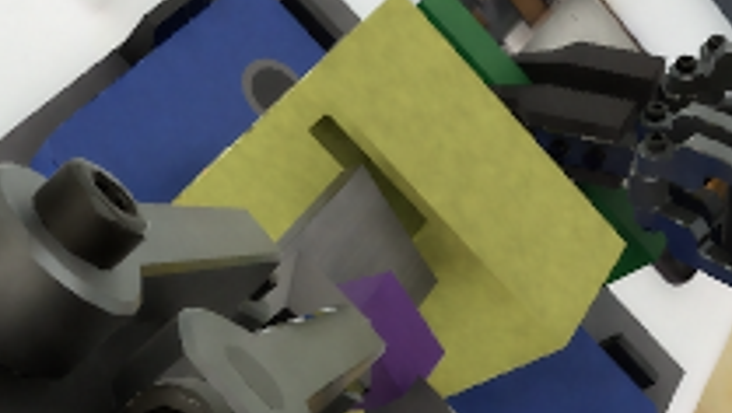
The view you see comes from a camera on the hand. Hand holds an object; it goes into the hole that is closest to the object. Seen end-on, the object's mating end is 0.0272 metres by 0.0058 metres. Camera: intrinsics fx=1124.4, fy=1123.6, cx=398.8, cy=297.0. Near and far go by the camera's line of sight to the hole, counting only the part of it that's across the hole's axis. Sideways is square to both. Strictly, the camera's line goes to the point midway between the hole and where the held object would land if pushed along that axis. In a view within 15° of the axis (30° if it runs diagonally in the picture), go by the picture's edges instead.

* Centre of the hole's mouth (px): (371, 179)
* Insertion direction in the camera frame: [0.48, -0.63, 0.61]
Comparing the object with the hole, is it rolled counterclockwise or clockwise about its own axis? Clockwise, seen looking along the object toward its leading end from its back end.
Clockwise
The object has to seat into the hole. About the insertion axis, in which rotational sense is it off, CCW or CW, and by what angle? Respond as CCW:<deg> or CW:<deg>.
CW:14
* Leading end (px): (391, 226)
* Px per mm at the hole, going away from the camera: 3.6
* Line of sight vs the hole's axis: 49°
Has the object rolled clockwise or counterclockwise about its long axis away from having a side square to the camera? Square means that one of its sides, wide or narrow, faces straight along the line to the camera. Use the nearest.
Clockwise
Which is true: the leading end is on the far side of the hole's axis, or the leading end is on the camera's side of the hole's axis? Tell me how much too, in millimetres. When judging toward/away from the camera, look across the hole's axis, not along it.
4 mm to the far side
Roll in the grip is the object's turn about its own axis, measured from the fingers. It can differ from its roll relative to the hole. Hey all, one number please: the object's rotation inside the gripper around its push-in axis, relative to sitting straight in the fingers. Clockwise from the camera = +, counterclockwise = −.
13°
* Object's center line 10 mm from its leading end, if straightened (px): (364, 259)
